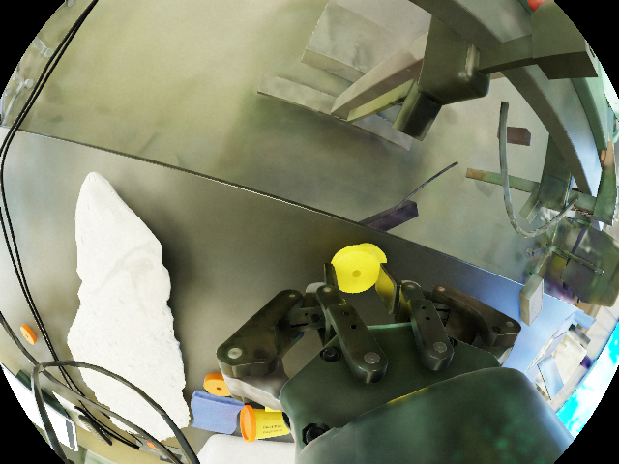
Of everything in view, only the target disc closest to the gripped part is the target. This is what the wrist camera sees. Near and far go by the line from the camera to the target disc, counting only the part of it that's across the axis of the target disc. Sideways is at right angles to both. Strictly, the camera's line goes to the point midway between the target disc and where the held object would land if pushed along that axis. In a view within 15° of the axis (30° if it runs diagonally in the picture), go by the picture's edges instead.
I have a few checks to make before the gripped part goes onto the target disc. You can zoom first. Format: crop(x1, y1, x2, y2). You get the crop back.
crop(280, 210, 400, 330)
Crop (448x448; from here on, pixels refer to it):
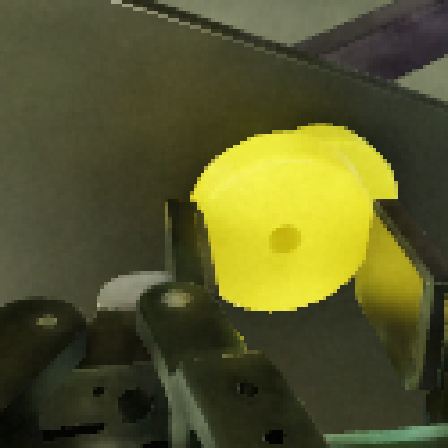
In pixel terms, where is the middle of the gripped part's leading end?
(275, 209)
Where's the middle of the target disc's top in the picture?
(326, 218)
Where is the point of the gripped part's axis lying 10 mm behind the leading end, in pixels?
(284, 237)
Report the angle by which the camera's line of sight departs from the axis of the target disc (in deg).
37°
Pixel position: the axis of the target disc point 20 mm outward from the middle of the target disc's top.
(364, 263)
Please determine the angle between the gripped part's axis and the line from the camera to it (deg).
34°
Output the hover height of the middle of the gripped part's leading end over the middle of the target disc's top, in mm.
6.9 mm
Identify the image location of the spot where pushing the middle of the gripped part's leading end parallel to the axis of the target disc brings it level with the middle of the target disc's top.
(264, 195)
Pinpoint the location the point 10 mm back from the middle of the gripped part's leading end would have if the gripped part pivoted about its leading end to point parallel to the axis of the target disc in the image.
(293, 232)
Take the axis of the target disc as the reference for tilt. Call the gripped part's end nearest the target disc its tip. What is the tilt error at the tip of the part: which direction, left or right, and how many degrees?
Right, 11°
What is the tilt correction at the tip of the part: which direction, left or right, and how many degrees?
Left, 11°
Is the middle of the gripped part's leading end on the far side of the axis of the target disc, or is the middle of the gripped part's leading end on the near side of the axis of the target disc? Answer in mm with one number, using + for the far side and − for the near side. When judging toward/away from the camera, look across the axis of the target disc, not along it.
-15.1
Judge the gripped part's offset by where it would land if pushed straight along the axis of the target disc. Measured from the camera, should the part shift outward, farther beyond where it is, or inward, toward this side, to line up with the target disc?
Outward
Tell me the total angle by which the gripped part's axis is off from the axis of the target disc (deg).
11°
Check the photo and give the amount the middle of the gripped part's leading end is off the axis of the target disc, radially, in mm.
16.6 mm
